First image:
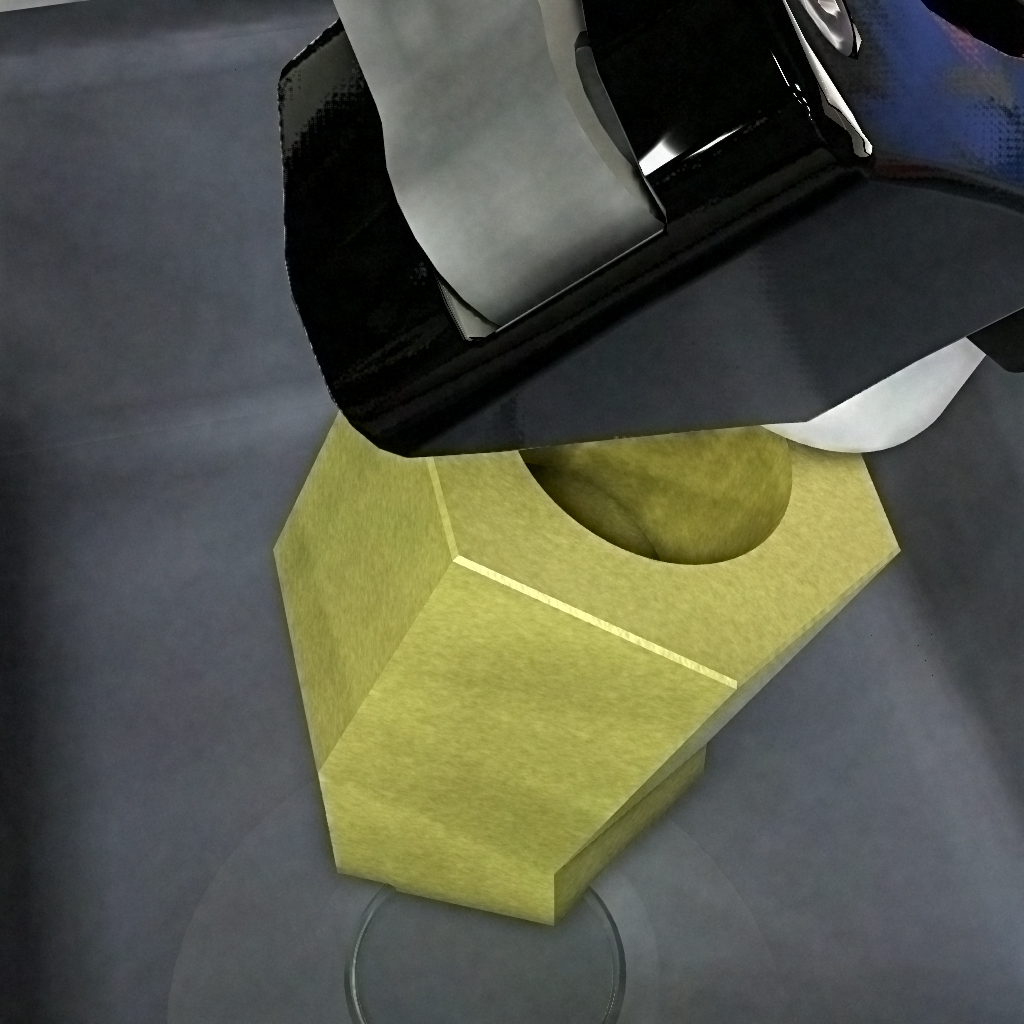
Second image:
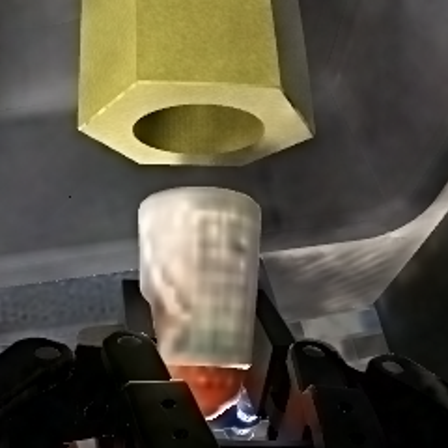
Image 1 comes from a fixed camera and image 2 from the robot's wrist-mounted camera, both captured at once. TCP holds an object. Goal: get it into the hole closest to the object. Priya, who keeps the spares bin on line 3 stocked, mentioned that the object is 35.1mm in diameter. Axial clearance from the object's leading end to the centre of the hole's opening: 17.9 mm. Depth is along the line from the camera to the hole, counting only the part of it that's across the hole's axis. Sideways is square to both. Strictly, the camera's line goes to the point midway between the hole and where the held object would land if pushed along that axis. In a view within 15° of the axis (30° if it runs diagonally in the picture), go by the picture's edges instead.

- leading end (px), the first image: (801, 331)
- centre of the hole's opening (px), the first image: (651, 429)
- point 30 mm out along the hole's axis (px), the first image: (773, 262)
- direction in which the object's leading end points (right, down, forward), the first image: [-0.31, 0.52, 0.79]
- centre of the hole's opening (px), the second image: (198, 131)
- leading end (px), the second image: (199, 204)
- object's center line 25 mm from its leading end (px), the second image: (198, 290)
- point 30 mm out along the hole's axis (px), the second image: (200, 238)
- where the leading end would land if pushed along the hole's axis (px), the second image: (198, 145)
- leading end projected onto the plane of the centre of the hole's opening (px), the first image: (728, 424)
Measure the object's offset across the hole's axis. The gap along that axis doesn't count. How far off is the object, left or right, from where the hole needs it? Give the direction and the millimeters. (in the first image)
7 mm right
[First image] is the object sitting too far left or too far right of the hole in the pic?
too far right
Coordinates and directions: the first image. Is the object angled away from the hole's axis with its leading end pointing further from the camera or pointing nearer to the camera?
further
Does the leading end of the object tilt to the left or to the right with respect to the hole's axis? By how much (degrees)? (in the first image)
1° right
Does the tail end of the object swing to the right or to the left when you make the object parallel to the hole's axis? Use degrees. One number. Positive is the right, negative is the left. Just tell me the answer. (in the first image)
1
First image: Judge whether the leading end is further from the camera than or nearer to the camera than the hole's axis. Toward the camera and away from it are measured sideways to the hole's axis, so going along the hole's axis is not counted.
further
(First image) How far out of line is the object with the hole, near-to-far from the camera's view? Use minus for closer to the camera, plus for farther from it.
+9 mm
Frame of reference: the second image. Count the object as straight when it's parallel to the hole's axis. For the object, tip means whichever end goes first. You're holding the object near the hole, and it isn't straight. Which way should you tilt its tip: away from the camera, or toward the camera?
toward
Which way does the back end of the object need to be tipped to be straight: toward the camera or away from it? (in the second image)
The back end needs to be tipped away from the camera.
